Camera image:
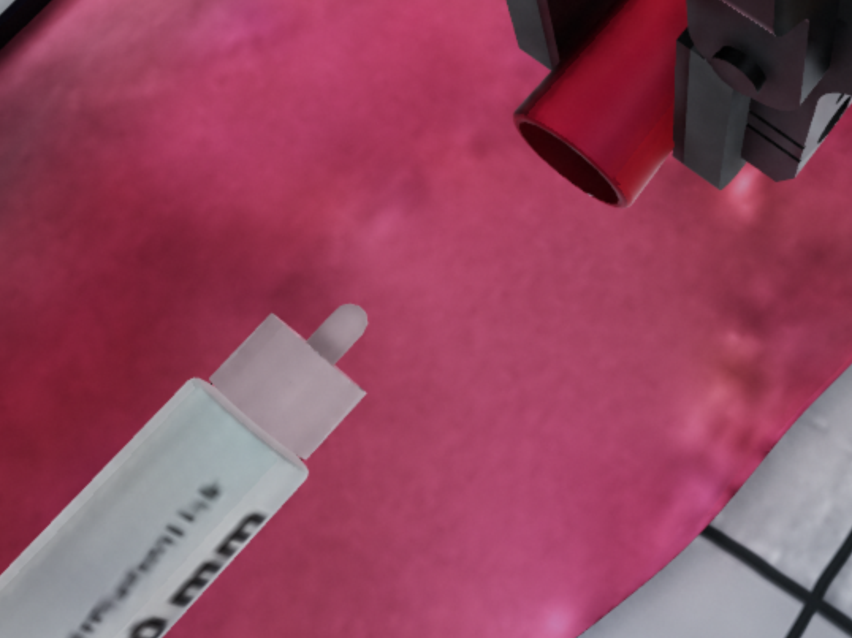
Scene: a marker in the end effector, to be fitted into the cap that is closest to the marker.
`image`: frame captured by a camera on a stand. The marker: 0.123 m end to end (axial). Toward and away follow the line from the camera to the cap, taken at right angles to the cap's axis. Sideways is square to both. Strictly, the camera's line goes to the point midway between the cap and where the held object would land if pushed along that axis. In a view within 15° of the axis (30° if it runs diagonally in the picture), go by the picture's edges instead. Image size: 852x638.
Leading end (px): [361, 308]
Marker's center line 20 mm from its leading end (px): [217, 462]
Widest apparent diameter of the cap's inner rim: 126 px
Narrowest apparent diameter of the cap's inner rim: 27 px
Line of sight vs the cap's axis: 78°
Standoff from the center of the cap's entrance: 26 mm
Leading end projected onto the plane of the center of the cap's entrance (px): [522, 119]
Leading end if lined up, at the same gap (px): [414, 350]
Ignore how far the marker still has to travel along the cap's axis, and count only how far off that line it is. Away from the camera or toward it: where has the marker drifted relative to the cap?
Toward it
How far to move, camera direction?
2 mm away from the camera.
